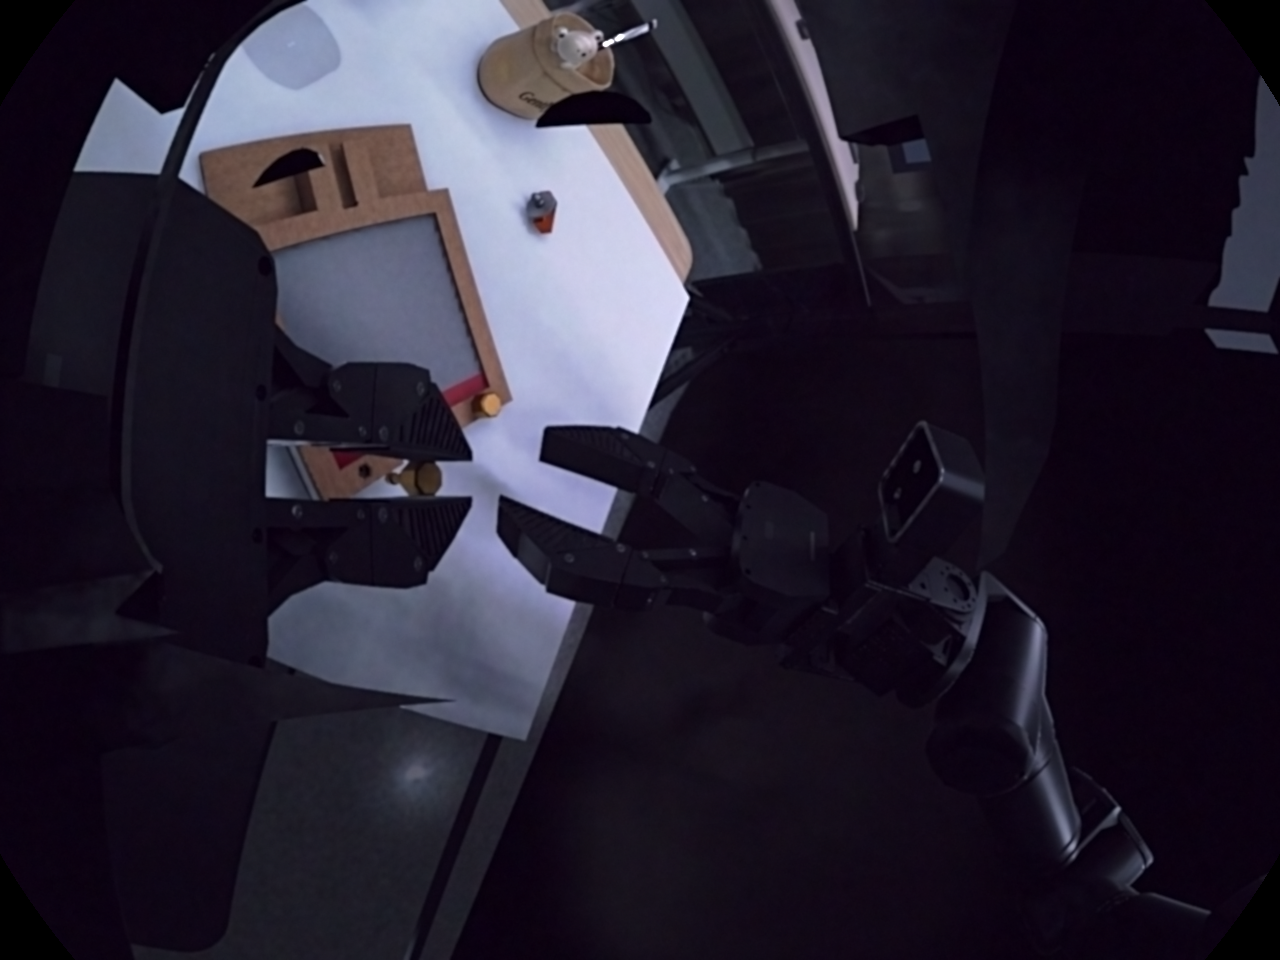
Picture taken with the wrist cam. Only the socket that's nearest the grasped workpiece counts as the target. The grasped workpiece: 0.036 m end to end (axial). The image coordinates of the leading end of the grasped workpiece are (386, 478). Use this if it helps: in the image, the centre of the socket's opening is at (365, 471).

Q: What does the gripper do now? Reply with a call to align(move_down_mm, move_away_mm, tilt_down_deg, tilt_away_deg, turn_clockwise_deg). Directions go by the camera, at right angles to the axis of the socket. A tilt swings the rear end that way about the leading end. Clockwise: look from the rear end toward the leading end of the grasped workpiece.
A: align(-3.0, 2.7, 2, -3, 0)
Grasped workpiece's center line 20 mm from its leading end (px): (408, 478)
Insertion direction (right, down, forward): [-0.83, -0.03, 0.55]
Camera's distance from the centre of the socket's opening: 27.9 cm
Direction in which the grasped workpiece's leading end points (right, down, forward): [-0.86, 0.00, 0.50]
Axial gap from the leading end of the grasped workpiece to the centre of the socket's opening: 30.0 mm
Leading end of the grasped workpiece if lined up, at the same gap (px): (391, 472)
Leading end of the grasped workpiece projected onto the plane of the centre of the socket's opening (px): (360, 477)
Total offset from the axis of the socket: 4.1 mm
